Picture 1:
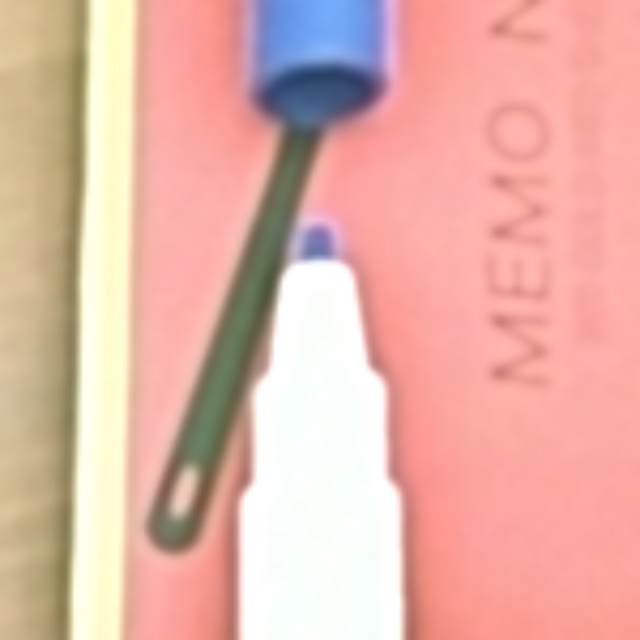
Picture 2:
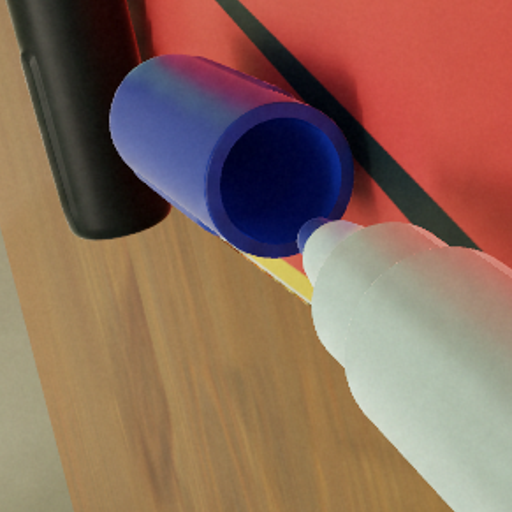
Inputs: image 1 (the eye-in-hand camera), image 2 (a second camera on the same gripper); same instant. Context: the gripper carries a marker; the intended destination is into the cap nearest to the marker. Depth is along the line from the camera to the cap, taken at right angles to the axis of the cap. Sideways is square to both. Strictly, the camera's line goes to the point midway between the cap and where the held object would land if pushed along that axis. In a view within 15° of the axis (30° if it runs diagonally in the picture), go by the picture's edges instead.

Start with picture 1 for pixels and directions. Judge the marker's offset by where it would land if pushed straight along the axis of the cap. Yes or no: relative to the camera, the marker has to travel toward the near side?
No

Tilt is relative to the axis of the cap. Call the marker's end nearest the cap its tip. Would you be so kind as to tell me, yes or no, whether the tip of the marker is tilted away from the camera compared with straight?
Yes

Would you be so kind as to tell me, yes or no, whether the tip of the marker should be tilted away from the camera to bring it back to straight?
No

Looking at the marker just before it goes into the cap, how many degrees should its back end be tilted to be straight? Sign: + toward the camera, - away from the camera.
-4.7°
